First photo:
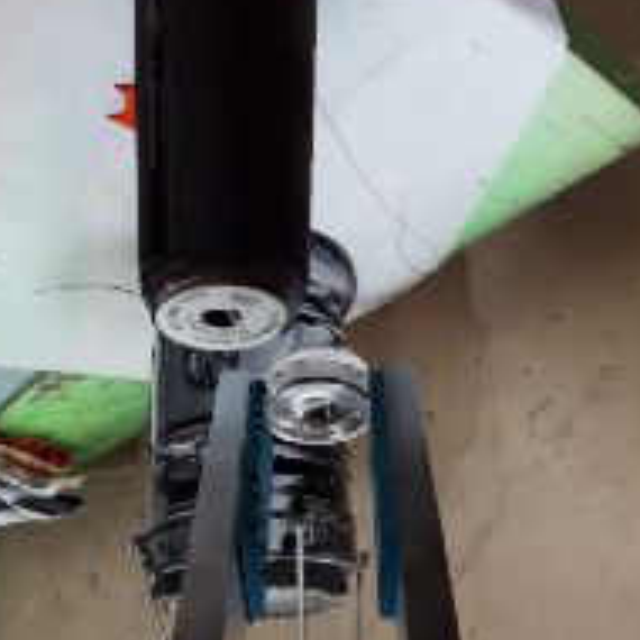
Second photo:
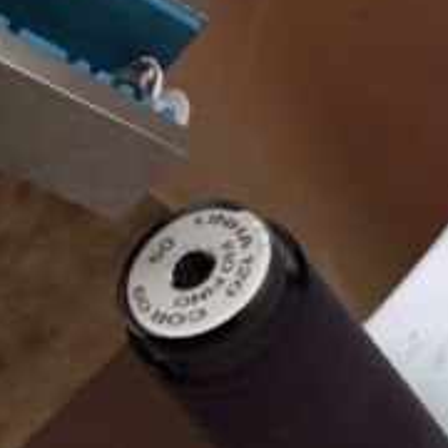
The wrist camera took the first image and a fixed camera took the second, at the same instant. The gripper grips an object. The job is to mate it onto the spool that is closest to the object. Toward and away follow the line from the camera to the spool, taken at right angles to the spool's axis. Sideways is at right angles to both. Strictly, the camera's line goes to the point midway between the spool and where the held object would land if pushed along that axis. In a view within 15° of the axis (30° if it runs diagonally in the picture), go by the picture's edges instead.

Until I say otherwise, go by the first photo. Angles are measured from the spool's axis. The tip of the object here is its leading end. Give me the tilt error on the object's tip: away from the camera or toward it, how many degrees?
Away from the camera, 12°

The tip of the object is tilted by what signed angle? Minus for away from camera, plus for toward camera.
-12°

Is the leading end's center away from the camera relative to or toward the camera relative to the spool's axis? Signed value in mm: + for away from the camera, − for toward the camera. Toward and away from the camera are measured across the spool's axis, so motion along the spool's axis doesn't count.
-5.3

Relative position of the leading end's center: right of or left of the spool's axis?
right

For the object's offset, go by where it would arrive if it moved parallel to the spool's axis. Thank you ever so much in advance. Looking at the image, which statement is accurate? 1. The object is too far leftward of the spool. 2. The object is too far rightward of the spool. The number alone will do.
2

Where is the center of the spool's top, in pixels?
(224, 317)

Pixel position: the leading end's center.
(316, 375)

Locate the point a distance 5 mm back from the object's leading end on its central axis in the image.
(317, 395)

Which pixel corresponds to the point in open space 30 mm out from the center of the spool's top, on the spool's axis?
(223, 448)

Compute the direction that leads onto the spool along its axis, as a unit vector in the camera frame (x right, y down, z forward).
[0.00, -0.93, 0.36]

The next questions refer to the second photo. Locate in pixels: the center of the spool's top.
(190, 267)

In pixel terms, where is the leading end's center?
(146, 137)

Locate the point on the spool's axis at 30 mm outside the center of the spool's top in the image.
(106, 163)

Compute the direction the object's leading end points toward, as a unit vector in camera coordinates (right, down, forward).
[0.68, 0.53, 0.51]

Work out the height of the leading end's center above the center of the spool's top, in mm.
16.5 mm

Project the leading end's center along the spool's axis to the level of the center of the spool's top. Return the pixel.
(186, 191)

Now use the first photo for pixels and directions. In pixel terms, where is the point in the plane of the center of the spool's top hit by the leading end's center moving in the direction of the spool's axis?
(313, 304)

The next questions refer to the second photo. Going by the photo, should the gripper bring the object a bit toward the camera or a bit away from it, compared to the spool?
A bit toward the camera, 18.0 mm.

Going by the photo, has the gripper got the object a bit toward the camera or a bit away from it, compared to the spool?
A bit away from the camera, 18.0 mm.
